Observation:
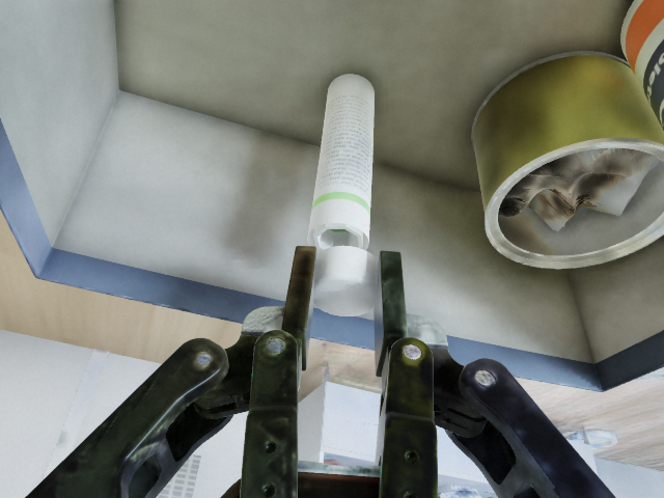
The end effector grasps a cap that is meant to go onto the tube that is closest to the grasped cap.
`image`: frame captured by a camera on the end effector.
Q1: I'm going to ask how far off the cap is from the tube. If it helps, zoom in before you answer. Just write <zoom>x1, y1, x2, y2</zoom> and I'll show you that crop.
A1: <zoom>280, 190, 420, 330</zoom>
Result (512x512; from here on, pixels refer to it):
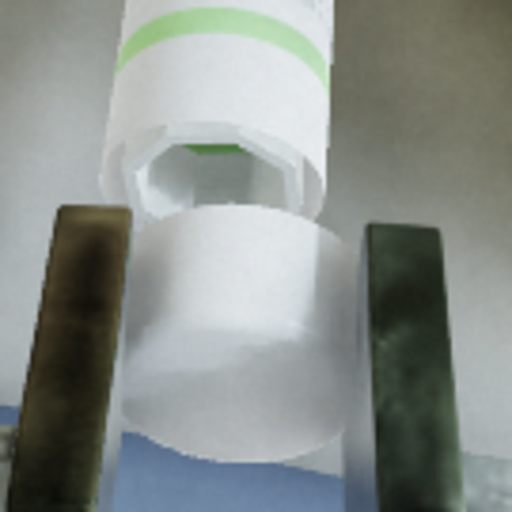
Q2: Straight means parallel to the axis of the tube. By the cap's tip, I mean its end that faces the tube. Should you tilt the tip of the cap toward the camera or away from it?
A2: toward
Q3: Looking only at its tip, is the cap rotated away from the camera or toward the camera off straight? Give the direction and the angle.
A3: Away from the camera, 5°
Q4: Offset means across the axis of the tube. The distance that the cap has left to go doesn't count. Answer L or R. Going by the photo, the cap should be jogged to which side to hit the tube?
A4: L
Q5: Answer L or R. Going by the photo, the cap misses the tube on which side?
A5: R
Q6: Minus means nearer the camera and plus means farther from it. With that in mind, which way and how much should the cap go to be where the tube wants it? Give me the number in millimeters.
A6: +4.6 mm
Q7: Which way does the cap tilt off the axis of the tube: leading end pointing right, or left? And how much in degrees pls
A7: 1° right
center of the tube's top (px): (211, 190)
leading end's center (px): (242, 284)
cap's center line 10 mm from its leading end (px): (236, 364)
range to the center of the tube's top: 18.9 cm
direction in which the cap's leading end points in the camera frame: [0.08, -0.74, 0.67]
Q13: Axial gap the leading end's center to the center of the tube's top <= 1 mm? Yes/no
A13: no
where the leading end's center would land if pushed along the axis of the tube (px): (249, 166)
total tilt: 5°
